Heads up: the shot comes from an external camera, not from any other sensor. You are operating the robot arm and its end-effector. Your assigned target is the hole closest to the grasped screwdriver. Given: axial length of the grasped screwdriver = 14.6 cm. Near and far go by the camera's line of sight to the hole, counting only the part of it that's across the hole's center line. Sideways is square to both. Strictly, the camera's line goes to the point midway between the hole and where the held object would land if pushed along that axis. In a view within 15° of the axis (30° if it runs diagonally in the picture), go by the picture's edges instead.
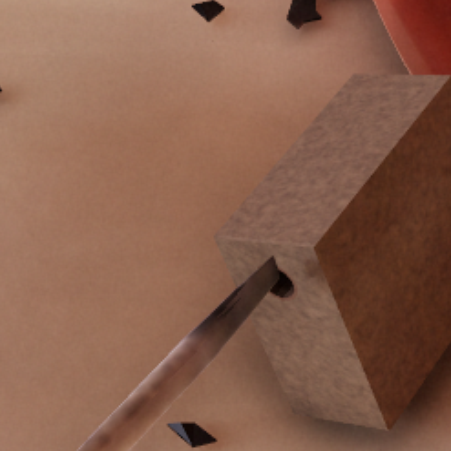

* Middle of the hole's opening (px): [276, 282]
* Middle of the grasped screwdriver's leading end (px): [275, 267]
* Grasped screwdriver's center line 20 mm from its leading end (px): [196, 351]
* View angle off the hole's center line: 55°
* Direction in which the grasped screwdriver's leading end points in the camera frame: [0.51, -0.60, 0.62]
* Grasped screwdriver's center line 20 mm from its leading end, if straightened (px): [199, 361]
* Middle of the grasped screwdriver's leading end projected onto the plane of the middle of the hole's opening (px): [286, 254]
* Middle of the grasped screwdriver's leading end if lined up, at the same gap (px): [266, 295]

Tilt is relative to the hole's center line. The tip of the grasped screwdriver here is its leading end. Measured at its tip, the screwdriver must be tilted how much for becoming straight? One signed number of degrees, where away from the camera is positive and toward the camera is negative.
-4°

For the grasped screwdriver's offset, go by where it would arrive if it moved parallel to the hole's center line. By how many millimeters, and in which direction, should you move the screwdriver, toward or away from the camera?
6.7 mm away from the camera

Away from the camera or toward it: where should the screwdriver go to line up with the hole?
Away from it
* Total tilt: 5°
